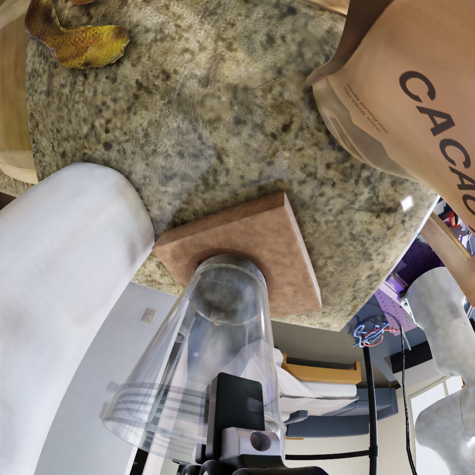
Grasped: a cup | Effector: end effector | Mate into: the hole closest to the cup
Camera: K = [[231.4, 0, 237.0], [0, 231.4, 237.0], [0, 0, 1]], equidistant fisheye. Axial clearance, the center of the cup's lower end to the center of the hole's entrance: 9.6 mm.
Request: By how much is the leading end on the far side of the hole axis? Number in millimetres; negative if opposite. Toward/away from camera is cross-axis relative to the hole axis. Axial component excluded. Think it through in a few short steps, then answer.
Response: Leading end at (229, 284), hole at (228, 283)
Gap along the axis ≈ 9.6 mm
Pushed straight in, it lands at (231, 277)
Its miss has a component of 6.0 px closer to the camera
Scale that way ≈ 0.64 px/mm
Offset = 6.0 / 0.64 = 9.4 mm
Answer: -9.4
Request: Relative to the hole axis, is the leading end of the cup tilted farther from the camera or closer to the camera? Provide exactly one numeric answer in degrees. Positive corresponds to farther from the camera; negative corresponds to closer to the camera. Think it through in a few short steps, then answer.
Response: If it were straight, the cup would be seen about 50° from end-on
It's seen about 38° from end-on
Its tail end leans 50 - 38 = 12° closer to the camera, so its leading end points farther from the camera
Answer: +12
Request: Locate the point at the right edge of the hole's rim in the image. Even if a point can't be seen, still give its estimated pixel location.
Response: (265, 292)
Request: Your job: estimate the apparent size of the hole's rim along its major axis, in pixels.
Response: 77 px
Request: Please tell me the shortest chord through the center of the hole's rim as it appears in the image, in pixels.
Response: 50 px
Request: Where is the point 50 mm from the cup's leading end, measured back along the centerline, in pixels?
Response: (221, 321)
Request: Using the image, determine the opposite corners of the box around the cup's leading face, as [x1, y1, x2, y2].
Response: [195, 253, 265, 310]
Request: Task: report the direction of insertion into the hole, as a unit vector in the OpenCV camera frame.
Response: [0.16, -0.59, 0.79]
